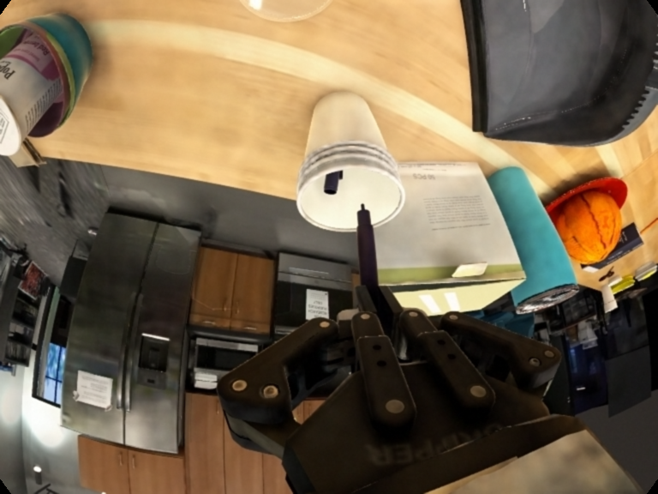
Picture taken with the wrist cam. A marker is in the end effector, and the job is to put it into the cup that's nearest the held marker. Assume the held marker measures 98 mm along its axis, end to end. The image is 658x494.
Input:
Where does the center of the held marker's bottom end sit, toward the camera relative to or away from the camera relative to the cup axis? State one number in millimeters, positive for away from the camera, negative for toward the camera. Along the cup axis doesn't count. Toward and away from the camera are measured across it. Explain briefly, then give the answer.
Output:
Leading end at [362, 203], cup at [351, 204]
Gap along the axis ≈ 3.4 mm
Pushed straight in, it lands at [362, 199]
Its miss has a component of 3.4 px toward the camera
Scale that way ≈ 0.84 px/mm
Offset = 3.4 / 0.84 = 4.0 mm
So: -4.0
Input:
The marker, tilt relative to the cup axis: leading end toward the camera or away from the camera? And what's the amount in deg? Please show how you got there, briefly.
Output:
If it were straight, the marker would be seen about 53° from end-on
It's seen about 57° from end-on
Its back end leans 57 - 53 = 4° away from the camera, so its leading end points toward the camera
So: Toward, 4°
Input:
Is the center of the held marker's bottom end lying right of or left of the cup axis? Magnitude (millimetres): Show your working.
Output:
Leading end at [362, 203], cup at [351, 204]
Gap along the axis ≈ 3.4 mm
Pushed straight in, it lands at [362, 199]
Its miss has a component of 11.1 px right
Scale that way ≈ 1.39 px/mm
Offset = 11.1 / 1.39 = 8.0 mm
So: Right, 8.0 mm
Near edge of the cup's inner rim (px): [346, 169]
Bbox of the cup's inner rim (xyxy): [300, 168, 400, 230]
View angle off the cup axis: 53°
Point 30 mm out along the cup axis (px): [354, 240]
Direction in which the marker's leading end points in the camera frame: [-0.02, -0.91, 0.41]
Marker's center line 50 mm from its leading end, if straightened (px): [369, 269]
